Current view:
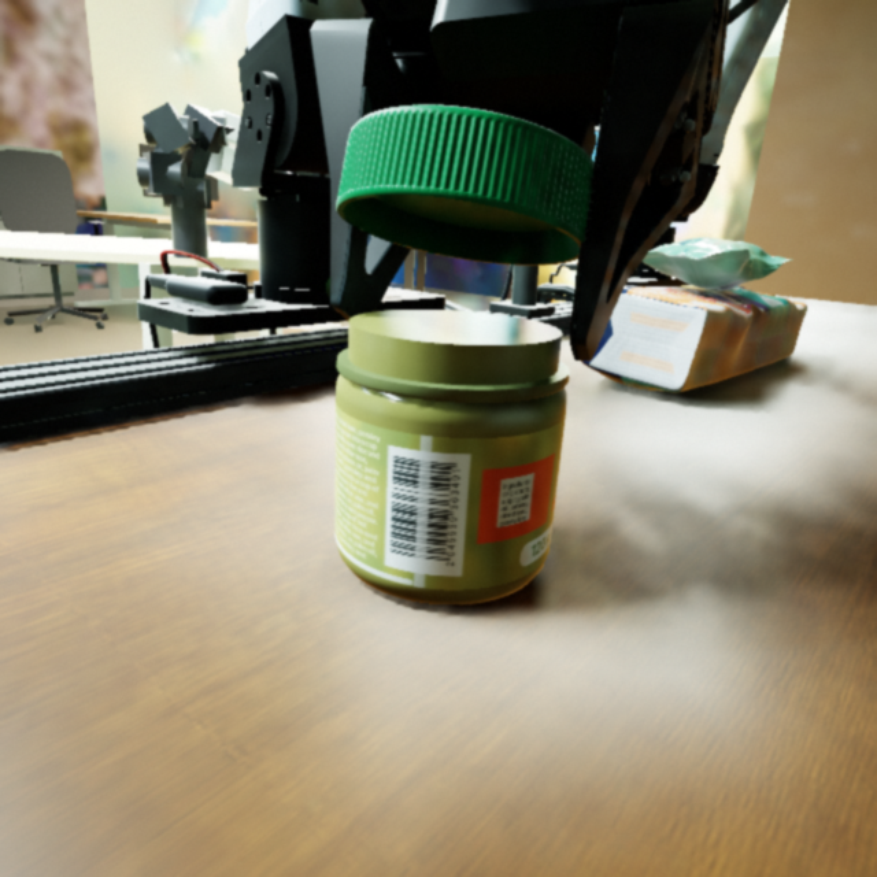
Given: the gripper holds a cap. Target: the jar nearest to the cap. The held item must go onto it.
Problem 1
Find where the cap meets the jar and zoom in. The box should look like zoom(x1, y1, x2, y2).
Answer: zoom(240, 40, 610, 410)
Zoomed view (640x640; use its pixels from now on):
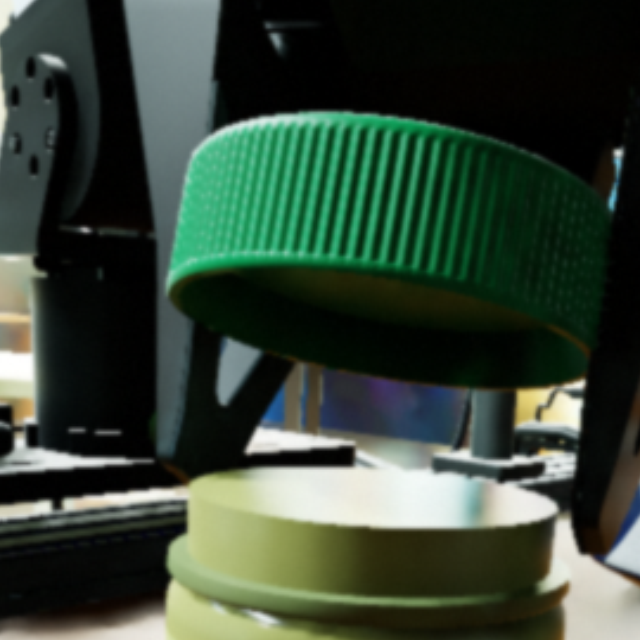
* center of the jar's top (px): (373, 493)
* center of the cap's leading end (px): (382, 338)
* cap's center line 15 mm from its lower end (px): (399, 240)
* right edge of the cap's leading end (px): (596, 374)
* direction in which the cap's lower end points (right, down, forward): [-0.17, 0.98, 0.09]
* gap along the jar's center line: 24.0 mm
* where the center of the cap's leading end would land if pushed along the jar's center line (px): (373, 493)
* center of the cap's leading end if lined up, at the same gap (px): (382, 338)
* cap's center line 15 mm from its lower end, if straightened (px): (389, 234)
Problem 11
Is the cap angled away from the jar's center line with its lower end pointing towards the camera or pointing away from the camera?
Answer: towards
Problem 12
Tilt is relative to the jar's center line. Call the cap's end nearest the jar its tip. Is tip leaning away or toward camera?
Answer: toward
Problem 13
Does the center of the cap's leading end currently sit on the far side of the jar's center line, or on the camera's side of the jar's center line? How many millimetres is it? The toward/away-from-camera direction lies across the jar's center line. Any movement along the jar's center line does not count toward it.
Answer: Unclear from this view: somewhere between 6.0 mm to the camera's side and 5.0 mm to the far side. I'd look again from closer, or from another side.
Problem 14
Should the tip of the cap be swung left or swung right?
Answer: It should be swung right.
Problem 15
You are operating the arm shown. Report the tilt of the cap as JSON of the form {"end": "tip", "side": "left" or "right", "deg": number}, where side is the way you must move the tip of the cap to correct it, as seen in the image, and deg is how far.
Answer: {"end": "tip", "side": "right", "deg": 6}
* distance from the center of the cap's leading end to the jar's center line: 0.4 mm
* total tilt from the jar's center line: 15°
